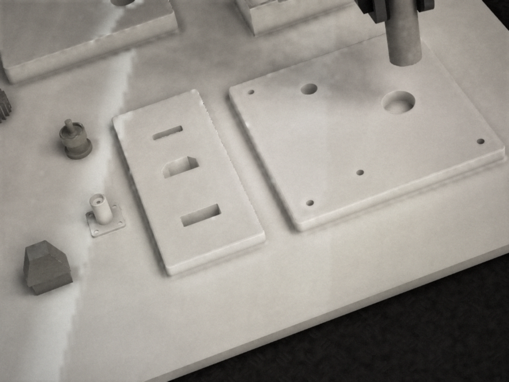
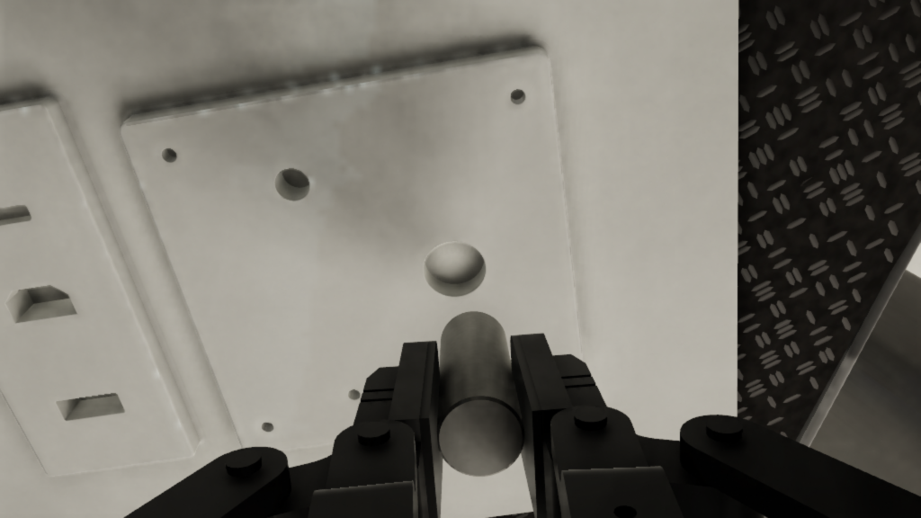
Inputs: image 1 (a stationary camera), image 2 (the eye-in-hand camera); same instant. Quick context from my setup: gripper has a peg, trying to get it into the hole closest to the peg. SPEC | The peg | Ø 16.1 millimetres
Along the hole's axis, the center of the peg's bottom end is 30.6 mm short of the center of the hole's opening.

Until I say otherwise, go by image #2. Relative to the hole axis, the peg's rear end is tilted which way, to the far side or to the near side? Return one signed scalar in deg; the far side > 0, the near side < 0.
-13.1
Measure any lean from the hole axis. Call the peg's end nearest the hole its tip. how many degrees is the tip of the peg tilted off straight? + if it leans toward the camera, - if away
-13.1°
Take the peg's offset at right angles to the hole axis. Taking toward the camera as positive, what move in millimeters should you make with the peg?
4 mm
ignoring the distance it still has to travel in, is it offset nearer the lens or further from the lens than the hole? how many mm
further from the lens, 4 mm
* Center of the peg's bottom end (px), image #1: (405, 59)
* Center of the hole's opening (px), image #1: (398, 101)
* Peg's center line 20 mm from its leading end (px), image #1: (401, 22)
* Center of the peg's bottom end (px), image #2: (473, 341)
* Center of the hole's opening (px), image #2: (454, 269)
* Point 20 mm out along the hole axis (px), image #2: (454, 306)
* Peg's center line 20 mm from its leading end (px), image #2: (475, 374)
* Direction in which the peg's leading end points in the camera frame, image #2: [-0.01, -0.25, 0.97]
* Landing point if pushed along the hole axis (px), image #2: (470, 281)
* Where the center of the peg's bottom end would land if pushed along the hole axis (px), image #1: (408, 104)
